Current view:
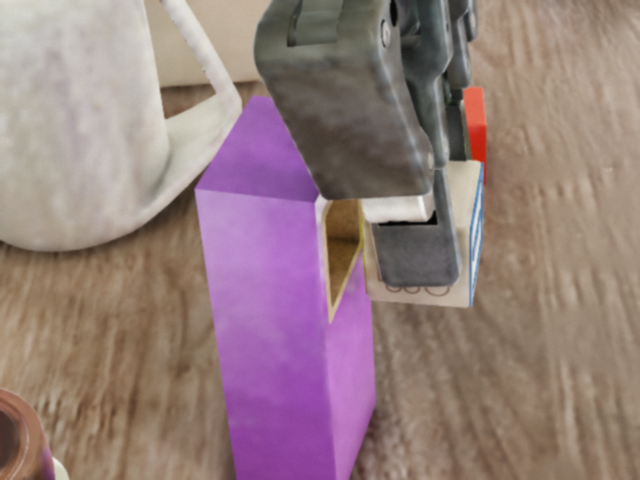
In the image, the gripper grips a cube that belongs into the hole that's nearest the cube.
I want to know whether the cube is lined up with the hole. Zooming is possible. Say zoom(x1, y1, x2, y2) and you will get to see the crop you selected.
zoom(280, 40, 600, 360)
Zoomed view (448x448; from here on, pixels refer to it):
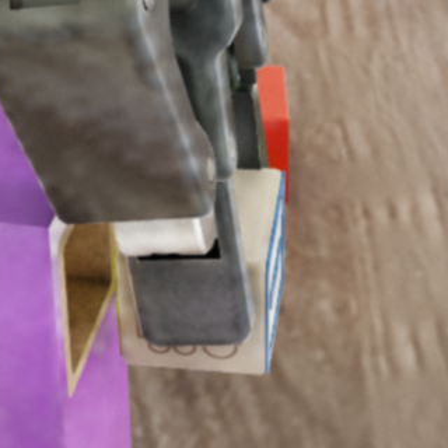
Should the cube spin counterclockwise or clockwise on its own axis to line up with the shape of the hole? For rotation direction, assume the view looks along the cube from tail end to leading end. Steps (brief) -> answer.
Across its leading end, its midline runs from (124, 205) to (131, 316)
Matched to the hole, that would run from (125, 200) to (130, 320)
So it's rolled about 5° counterclockwise
Answer: clockwise
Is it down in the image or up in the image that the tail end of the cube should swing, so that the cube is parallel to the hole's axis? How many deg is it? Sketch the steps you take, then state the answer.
Leading end at (128, 262)
30 mm back along its center line: (274, 273)
If it were straight, that would be at (273, 279)
The difference has a component of 6.0 px up in the image
At about 4.97 px/mm, that's 6.0 / 4.97 = 1.2 mm
Its tail end leans asin(1.2 / 30) = 2° that way, so its leading end points down in the image
Answer: down, 2 deg
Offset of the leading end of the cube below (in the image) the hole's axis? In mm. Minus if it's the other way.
-1.8
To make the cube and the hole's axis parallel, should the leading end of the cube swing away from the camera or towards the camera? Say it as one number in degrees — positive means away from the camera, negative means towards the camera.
+3
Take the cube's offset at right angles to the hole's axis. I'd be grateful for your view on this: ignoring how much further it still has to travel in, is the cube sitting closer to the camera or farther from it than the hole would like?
farther
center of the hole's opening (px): (88, 266)
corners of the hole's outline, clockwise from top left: (105, 156), (112, 285), (72, 378), (62, 245)
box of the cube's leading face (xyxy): [111, 159, 143, 365]
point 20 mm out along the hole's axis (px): (188, 278)
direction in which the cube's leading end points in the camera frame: [-0.98, -0.08, 0.20]
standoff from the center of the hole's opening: 3.5 mm
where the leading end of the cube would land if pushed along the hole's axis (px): (111, 260)
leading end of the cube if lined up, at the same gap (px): (106, 268)
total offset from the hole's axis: 18.7 mm
